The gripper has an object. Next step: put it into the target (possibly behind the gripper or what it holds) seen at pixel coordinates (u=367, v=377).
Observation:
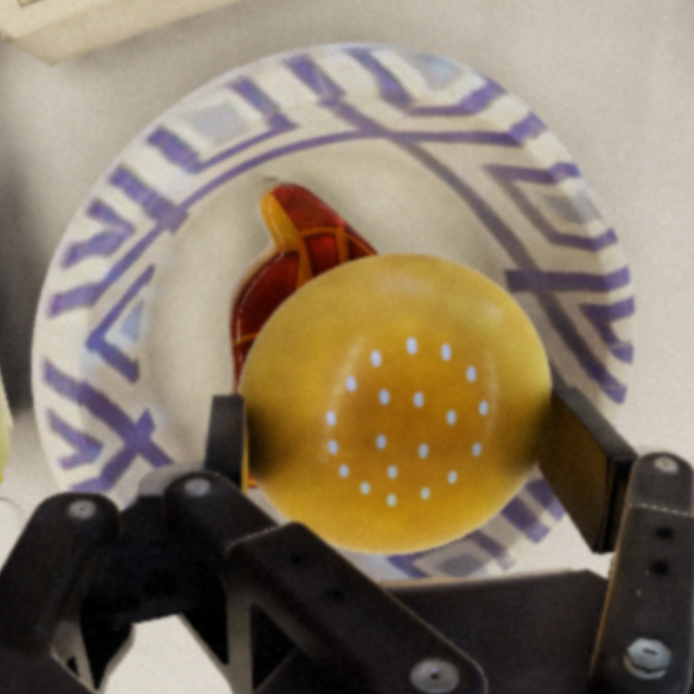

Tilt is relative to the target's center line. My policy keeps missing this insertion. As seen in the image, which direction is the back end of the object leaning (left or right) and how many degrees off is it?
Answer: Left, 7 degrees
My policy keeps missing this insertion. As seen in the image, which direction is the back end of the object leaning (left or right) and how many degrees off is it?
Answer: Left, 7 degrees
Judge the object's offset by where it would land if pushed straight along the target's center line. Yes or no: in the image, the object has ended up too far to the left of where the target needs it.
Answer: No
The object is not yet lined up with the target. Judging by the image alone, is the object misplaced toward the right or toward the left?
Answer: Toward the right
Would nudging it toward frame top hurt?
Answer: No
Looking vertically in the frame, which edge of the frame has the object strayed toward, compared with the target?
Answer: The bottom edge
